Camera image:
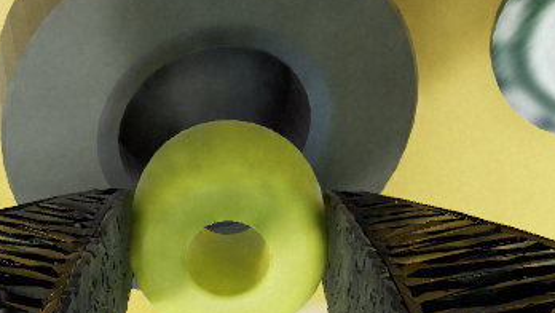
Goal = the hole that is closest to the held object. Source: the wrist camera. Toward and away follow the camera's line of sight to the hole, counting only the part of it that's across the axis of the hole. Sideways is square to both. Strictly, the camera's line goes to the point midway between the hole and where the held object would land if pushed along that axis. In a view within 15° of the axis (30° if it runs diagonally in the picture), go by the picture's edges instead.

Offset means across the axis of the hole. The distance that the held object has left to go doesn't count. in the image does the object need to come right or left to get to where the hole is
right

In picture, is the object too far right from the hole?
No

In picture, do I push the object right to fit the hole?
Yes

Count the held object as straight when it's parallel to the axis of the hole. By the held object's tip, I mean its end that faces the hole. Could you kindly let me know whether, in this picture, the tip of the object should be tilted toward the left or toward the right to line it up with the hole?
The tip should be tilted toward the left.

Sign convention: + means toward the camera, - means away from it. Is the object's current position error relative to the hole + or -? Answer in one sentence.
The error is -.

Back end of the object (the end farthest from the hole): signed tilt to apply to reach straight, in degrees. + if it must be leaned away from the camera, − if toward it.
14°
